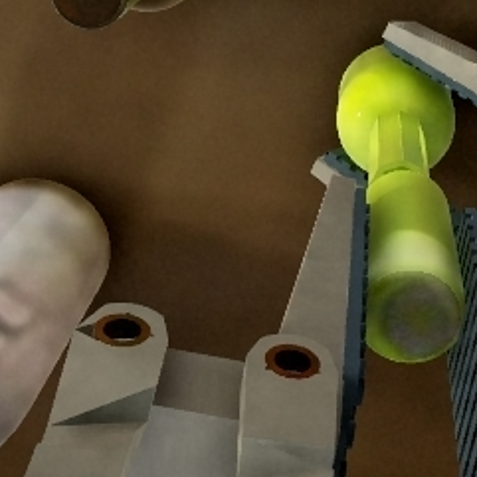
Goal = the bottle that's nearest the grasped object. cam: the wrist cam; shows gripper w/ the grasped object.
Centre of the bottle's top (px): [400, 188]
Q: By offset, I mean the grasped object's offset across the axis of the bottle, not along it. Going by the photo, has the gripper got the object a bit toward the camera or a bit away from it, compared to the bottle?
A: A bit toward the camera, 3.1 mm.
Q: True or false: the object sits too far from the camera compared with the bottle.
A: False
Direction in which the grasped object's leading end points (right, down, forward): [0.03, -0.26, 0.96]
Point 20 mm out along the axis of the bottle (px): [401, 231]
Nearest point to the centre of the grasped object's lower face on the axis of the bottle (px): [401, 225]
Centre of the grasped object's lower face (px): [403, 210]
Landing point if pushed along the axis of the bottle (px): [402, 174]
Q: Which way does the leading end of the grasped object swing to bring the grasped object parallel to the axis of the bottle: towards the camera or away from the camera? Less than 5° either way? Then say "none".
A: none
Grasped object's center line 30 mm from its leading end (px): [409, 292]
